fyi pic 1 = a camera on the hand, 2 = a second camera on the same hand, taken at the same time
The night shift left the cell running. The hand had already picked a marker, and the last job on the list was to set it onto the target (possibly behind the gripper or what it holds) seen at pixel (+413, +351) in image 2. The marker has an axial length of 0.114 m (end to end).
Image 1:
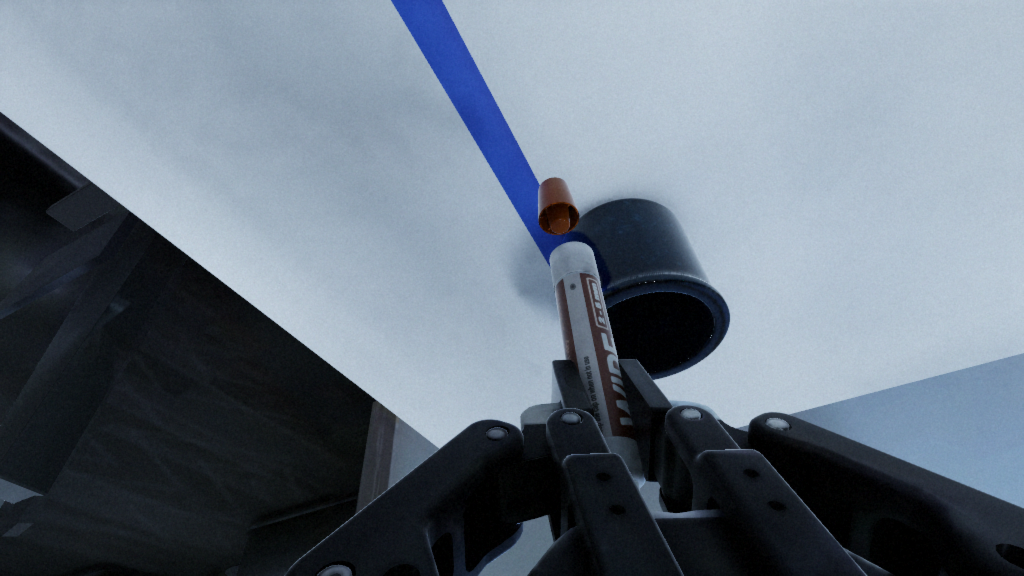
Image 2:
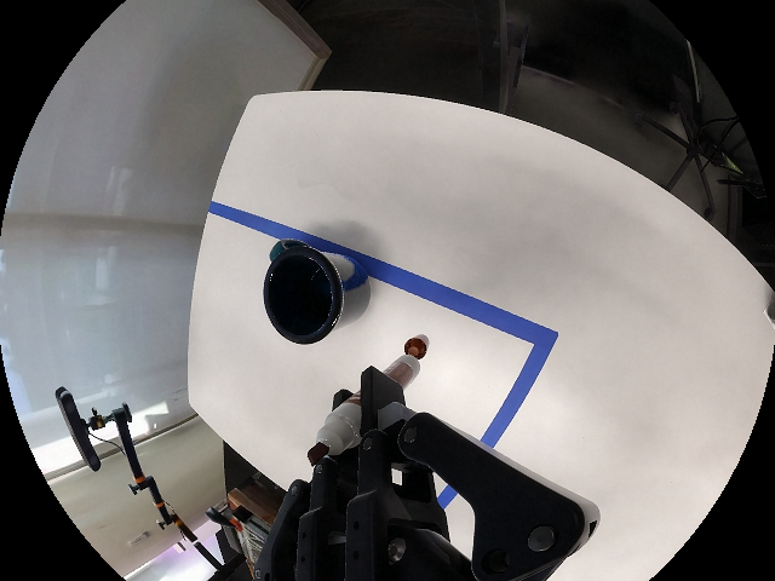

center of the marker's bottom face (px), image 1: (571,257)
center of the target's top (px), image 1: (560,226)
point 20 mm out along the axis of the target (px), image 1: (566,256)
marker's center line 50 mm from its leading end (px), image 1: (591,361)
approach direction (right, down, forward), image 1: [-0.05, -0.71, 0.70]
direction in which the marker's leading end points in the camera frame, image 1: [-0.06, -0.74, 0.67]
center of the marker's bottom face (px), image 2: (408,366)
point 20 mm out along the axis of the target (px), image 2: (407,358)
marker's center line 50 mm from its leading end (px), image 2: (380,394)
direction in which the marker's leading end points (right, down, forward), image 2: [0.35, -0.03, 0.93]
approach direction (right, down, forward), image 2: [0.32, -0.06, 0.94]
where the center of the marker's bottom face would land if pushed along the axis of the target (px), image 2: (416,356)
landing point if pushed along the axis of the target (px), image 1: (563,218)
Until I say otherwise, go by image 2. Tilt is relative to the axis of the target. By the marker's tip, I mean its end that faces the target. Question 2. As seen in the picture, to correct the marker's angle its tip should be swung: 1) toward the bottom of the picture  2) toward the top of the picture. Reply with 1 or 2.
2
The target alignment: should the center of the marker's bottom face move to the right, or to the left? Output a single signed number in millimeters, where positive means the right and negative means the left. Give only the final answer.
-2.1
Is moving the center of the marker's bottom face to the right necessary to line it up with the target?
no
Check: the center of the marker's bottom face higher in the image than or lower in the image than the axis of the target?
lower
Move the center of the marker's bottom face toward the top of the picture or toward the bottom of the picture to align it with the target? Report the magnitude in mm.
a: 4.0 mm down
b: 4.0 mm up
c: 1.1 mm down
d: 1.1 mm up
b
